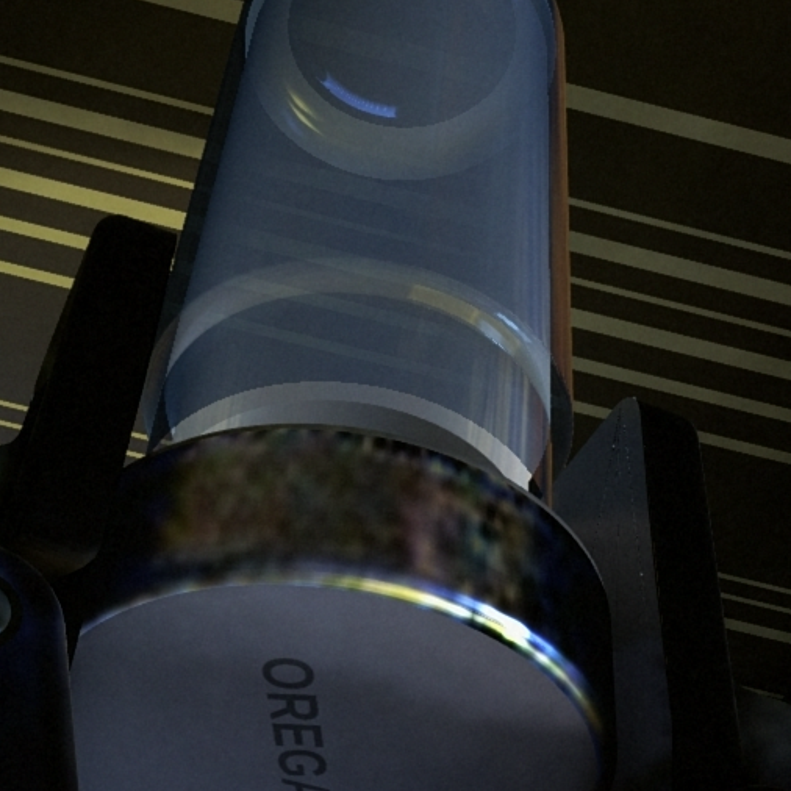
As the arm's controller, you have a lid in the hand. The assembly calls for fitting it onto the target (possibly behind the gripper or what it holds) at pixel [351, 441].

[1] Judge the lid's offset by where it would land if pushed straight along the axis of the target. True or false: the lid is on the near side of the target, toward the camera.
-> True
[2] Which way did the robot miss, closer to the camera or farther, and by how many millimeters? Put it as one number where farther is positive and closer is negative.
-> -12 mm
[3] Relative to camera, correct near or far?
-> Far
